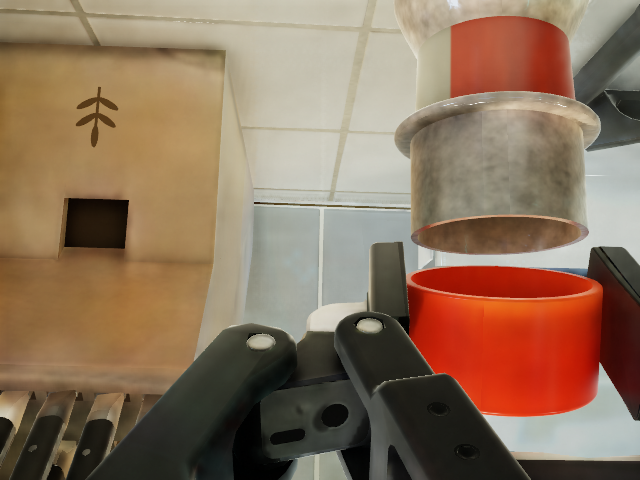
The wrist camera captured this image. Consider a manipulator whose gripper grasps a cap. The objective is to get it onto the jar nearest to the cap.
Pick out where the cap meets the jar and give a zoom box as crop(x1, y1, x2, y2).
crop(290, 120, 640, 470)
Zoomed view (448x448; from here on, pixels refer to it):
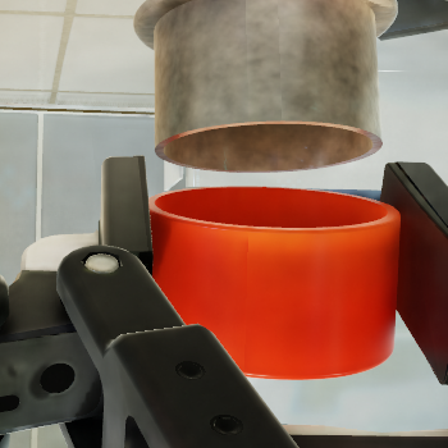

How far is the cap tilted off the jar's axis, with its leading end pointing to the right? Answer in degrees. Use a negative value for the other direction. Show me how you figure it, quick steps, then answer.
Leading end at (267, 205)
20 mm back along its center line: (264, 318)
If it were straight, that would be at (271, 323)
The difference has a component of 7.3 px to the left
At about 6.05 px/mm, that's 7.3 / 6.05 = 1.2 mm
Its rear end leans asin(1.2 / 20) = 3° that way, so its leading end points to the right
=> 3

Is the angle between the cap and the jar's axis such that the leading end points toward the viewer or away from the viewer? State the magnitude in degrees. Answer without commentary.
20° toward

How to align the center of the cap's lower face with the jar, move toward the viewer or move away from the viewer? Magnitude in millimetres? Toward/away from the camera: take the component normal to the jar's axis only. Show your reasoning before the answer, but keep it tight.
Leading end at (267, 205), jar at (265, 149)
Gap along the axis ≈ 9.0 mm
Pushed straight on, it lands at (266, 153)
Its miss has a component of 3.9 px away from the viewer
Scale that way ≈ 1.33 px/mm
Offset = 3.9 / 1.33 = 2.9 mm
=> 2.9 mm toward
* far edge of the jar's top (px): (266, 172)
